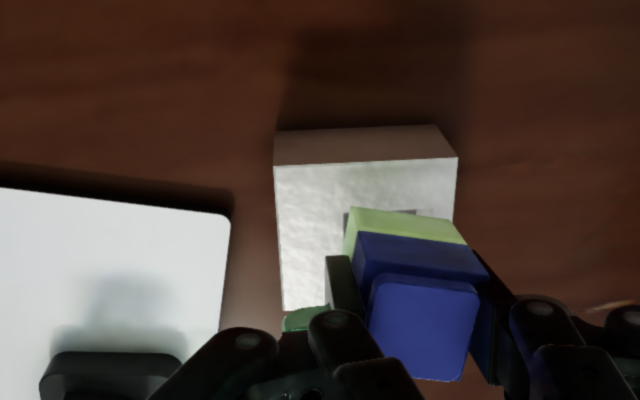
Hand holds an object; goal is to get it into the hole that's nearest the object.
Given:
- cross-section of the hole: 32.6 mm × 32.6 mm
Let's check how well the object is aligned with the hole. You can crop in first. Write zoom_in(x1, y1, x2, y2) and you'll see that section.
zoom_in(220, 30, 590, 400)
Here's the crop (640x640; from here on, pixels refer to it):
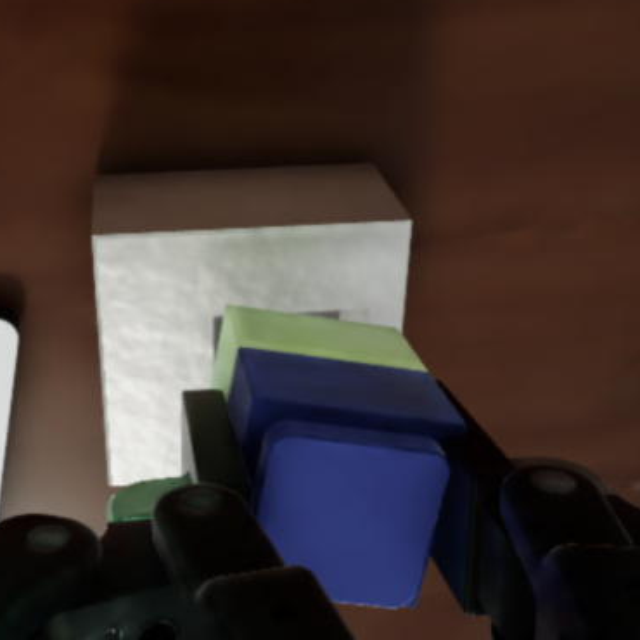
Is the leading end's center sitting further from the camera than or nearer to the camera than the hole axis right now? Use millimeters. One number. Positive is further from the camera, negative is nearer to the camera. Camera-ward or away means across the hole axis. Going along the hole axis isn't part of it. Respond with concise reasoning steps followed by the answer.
Leading end at (294, 395), hole at (289, 379)
Gap along the axis ≈ 27.2 mm
Pushed straight in, it lands at (273, 324)
Its miss has a component of 57.6 px nearer to the camera
Scale that way ≈ 4.04 px/mm
Offset = 57.6 / 4.04 = 14.3 mm
So: -14.3
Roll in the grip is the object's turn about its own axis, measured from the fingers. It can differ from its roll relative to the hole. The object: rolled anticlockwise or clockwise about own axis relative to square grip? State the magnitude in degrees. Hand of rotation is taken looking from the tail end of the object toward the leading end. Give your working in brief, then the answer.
Across its leading end, its midline runs from (210, 384) to (378, 406)
Square in the fingers, that would run from (209, 398) to (380, 392)
So it's rolled about 10° clockwise
So: clockwise, 10°
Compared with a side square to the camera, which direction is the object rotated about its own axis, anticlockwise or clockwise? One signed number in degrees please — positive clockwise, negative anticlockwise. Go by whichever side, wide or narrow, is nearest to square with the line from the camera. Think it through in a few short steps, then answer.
Across its leading end, its midline runs from (210, 384) to (378, 406)
Square to the camera, that would run from (214, 425) to (376, 364)
So it's rolled about 31° clockwise
So: 31
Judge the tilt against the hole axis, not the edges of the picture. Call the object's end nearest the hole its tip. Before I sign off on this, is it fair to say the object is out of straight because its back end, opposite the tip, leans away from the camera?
No
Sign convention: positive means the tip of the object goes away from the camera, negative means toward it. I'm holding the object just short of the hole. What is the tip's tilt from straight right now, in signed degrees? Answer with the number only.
7
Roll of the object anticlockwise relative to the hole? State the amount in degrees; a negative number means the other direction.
-11
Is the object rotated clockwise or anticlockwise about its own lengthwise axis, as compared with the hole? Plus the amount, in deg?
clockwise, 11°
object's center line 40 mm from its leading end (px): (339, 511)
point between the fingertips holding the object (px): (306, 434)
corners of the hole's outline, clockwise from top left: (213, 316), (369, 308), (360, 438), (214, 446)
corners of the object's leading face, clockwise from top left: (225, 303), (398, 327), (359, 480), (195, 460)
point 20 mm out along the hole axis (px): (305, 433)
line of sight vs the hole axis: 33°
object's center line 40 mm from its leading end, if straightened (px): (339, 540)
